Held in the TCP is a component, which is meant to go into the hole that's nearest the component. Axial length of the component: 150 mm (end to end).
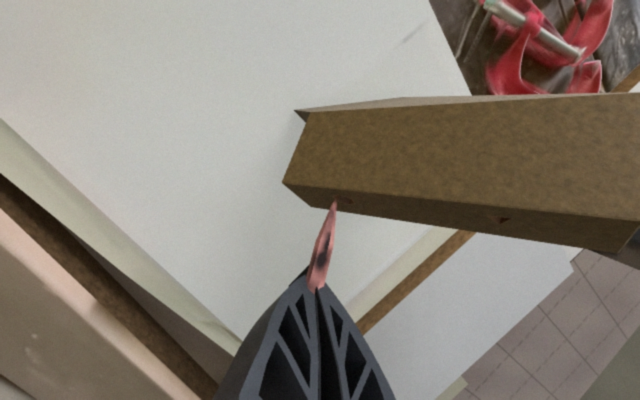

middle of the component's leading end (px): (335, 198)
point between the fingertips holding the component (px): (303, 276)

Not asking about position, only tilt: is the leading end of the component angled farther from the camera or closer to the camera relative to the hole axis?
farther
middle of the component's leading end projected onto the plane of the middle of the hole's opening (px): (337, 194)
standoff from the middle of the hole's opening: 1.8 mm
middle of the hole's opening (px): (343, 199)
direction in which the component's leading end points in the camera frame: [0.24, -0.88, 0.41]

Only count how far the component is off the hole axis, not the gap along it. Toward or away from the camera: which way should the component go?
Away from the camera

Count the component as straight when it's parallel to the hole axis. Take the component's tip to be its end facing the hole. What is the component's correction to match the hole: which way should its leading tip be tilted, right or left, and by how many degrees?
Right, 5 degrees
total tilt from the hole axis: 8°
